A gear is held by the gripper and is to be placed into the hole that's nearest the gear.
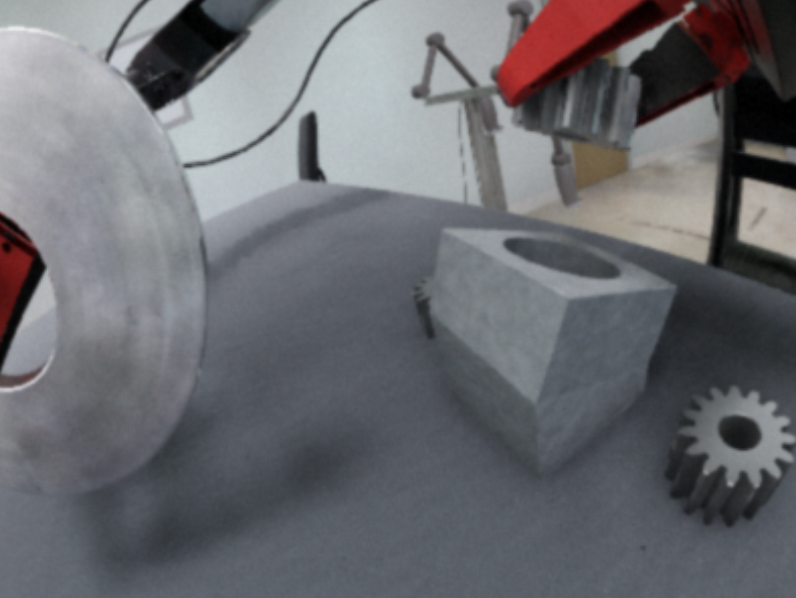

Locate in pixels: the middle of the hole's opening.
(562, 256)

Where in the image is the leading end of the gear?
(570, 136)

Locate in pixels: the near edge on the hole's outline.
(560, 271)

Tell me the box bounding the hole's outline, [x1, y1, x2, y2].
[502, 237, 620, 279]

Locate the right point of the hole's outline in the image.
(621, 272)

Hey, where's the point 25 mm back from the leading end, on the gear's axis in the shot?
(582, 70)

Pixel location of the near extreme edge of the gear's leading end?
(570, 129)

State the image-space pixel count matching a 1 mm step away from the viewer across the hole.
0.6

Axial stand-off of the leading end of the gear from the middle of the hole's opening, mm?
41.7 mm

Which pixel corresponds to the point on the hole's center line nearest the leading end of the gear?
(588, 139)

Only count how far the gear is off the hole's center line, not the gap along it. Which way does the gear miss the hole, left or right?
left

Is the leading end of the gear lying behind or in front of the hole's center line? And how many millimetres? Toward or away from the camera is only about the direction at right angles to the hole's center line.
Hard to tell from this view: probably between 4.0 mm in front and 10.0 mm behind. A closer look or another angle would help.

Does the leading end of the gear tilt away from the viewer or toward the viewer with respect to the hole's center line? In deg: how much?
toward, 1.4 deg

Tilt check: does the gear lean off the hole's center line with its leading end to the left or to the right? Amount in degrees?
right, 0.7 deg

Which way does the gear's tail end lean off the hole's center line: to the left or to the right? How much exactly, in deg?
left, 0.7 deg
